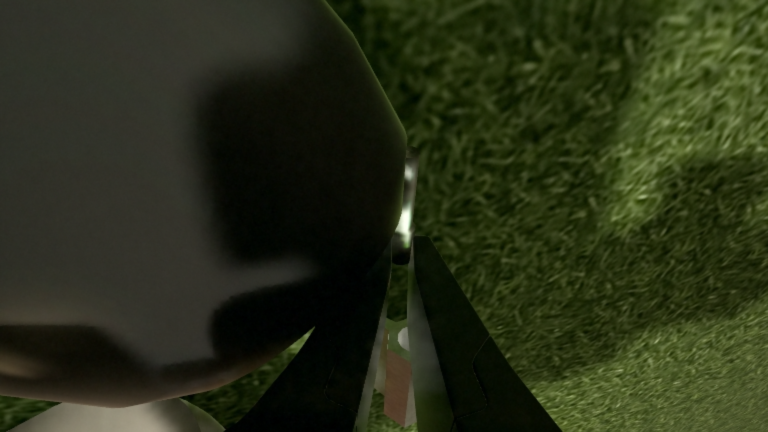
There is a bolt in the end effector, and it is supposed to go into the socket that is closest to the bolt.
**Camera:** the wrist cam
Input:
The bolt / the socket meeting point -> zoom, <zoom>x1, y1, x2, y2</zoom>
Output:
<zoom>220, 100, 530, 410</zoom>
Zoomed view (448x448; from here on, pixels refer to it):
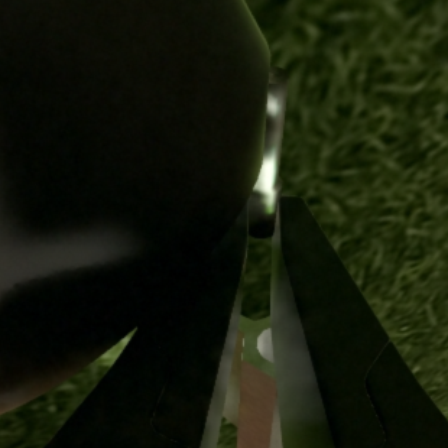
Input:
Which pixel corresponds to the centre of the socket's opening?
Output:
(278, 344)
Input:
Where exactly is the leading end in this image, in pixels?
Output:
(260, 226)
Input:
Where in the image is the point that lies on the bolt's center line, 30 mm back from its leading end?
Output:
(273, 81)
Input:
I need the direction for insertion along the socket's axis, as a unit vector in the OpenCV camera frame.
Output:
[-0.03, 0.76, 0.65]
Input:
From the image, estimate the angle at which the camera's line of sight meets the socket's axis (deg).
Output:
35°
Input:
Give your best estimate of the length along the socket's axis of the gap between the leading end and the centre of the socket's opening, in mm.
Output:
29.3 mm
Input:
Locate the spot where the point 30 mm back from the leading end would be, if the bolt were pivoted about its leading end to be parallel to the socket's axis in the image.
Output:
(270, 78)
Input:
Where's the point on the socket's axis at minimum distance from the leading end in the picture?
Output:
(290, 241)
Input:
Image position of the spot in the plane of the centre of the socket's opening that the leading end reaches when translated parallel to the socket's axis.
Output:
(253, 329)
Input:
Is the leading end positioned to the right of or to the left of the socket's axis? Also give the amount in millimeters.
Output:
left, 5.3 mm
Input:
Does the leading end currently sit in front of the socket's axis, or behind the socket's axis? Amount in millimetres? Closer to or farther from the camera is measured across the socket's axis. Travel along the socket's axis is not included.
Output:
behind, 3.0 mm
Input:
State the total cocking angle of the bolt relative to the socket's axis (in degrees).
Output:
1°
